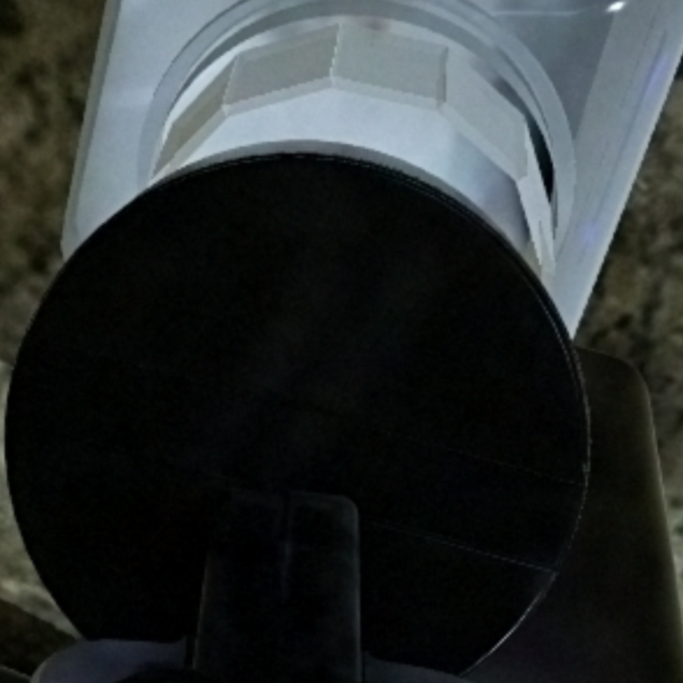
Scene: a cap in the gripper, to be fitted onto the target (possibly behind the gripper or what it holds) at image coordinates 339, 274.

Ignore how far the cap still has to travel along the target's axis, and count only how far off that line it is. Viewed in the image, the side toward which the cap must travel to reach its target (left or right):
Right
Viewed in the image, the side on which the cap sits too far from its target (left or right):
Left
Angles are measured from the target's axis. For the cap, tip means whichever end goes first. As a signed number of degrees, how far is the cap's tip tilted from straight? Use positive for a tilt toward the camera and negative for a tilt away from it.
-20.4°
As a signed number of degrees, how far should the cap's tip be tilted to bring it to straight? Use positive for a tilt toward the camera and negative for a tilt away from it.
+20.4°
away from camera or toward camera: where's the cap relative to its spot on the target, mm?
away from camera, 1.9 mm
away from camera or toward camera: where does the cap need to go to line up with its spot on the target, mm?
toward camera, 1.9 mm
